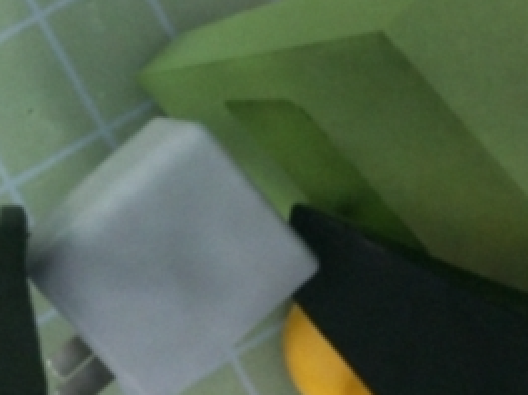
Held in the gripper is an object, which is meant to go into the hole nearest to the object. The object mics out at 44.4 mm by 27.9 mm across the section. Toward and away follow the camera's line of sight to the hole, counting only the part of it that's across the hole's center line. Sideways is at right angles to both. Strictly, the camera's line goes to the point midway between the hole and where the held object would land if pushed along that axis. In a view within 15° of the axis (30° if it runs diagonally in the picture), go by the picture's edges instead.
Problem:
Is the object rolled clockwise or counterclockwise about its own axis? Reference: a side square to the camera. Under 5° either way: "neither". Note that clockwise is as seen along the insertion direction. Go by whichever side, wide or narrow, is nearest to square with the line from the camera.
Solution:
Clockwise
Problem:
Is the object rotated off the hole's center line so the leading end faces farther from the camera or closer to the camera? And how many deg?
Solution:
2° closer
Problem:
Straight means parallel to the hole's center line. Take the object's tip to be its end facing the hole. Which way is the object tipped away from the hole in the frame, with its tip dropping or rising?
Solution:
dropping
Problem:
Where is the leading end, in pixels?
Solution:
(235, 180)
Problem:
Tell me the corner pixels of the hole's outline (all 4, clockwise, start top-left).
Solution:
(219, 100), (293, 98), (436, 258), (330, 224)
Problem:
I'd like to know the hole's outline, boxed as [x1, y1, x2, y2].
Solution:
[219, 98, 436, 258]
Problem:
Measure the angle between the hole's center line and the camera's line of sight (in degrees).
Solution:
68
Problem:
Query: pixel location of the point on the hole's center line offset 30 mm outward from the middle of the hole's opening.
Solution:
(225, 256)
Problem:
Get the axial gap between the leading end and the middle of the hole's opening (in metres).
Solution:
0.0144
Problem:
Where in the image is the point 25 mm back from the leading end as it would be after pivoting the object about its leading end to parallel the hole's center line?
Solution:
(162, 249)
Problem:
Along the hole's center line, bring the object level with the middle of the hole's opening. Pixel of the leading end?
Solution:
(276, 140)
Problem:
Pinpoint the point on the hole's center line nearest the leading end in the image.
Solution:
(271, 211)
